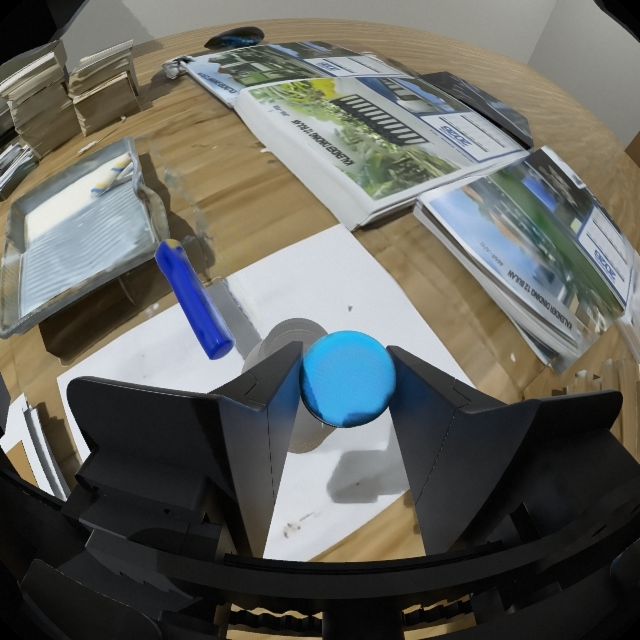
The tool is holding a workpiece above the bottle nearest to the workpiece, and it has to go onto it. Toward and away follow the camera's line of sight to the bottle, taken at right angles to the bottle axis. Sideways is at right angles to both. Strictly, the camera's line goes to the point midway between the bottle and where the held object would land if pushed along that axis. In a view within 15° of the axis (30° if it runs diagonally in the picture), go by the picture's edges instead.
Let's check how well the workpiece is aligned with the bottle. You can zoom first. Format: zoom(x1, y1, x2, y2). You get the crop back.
zoom(230, 250, 510, 530)
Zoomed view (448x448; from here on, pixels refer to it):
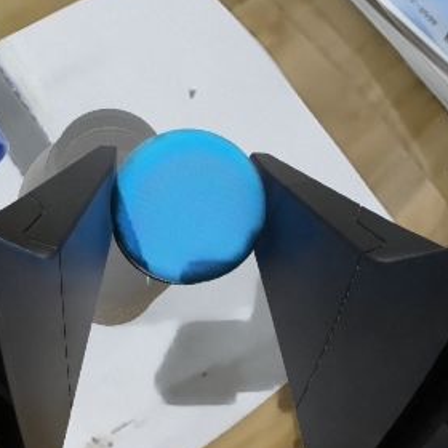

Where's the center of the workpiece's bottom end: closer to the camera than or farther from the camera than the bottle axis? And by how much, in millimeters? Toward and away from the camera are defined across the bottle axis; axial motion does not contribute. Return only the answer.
7.2 mm closer

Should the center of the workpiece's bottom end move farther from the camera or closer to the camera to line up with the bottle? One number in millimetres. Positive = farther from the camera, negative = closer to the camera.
7.2

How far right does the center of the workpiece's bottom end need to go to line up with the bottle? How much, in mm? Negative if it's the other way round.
-20.0

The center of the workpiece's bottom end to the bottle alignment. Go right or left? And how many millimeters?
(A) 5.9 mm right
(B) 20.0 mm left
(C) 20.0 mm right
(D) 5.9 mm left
B

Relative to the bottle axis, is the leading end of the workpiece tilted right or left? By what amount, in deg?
1° right

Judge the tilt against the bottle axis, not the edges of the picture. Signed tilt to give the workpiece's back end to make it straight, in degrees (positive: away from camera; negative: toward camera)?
+6°

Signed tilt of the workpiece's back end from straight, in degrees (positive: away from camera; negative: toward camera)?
-6°

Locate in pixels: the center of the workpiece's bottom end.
(181, 214)

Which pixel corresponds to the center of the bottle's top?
(110, 157)

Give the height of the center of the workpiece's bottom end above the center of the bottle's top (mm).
3.1

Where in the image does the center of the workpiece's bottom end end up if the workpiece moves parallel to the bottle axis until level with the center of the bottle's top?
(179, 217)

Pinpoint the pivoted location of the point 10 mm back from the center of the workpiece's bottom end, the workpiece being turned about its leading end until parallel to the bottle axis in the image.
(190, 203)

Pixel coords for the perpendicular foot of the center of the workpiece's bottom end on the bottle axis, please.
(110, 153)
